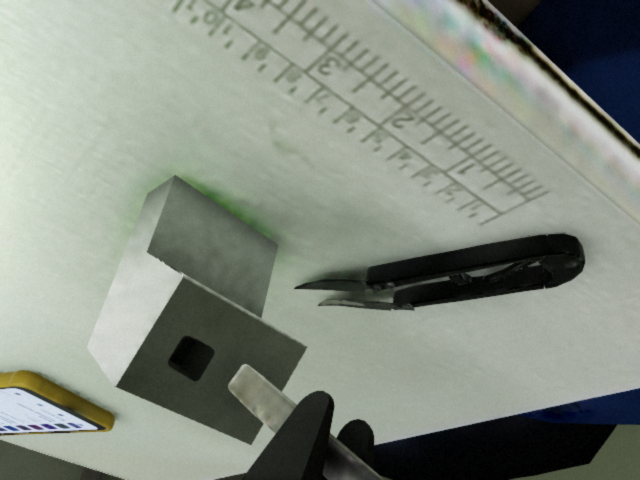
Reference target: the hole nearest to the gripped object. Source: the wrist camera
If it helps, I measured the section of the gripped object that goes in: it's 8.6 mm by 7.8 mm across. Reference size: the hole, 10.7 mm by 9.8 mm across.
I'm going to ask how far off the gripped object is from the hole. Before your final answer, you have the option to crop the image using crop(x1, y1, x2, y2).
crop(140, 250, 350, 460)
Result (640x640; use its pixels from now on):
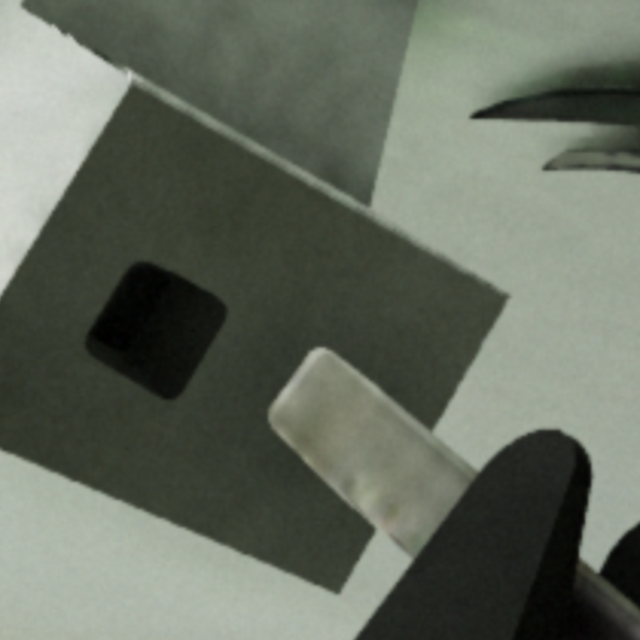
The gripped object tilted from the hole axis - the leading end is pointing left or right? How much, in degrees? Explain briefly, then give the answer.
Leading end at (300, 387)
30 mm back along its center line: (478, 542)
If it were straight, that would be at (484, 543)
The difference has a component of 6.5 px left
At about 13.46 px/mm, that's 6.5 / 13.46 = 0.5 mm
Its tail end leans asin(0.5 / 30) = 1° that way, so its leading end points right
Answer: 1° right
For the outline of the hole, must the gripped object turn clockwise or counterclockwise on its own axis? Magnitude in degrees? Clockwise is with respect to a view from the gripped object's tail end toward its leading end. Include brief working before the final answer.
Across its leading end, its midline runs from (271, 425) to (328, 348)
Matched to the hole, that would run from (275, 428) to (324, 345)
So it's rolled about 7° clockwise
Answer: 7° counterclockwise
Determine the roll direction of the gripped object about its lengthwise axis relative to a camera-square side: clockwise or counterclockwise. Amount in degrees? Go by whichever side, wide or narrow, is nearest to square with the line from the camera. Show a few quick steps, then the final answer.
Across its leading end, its midline runs from (271, 425) to (328, 348)
Square to the camera, that would run from (268, 423) to (331, 350)
So it's rolled about 5° counterclockwise
Answer: 5° counterclockwise
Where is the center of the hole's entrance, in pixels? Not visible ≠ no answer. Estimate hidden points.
(156, 330)
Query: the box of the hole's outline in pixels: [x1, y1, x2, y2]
[86, 261, 226, 400]
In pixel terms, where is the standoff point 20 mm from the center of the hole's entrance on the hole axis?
(249, 416)
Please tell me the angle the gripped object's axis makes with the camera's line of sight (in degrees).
32
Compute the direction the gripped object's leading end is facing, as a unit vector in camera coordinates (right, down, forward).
[-0.51, -0.17, 0.85]
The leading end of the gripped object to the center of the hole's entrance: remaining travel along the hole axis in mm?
14.8 mm
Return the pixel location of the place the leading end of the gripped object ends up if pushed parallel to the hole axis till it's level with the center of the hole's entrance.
(229, 327)
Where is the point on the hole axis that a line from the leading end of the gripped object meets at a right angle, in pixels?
(222, 391)
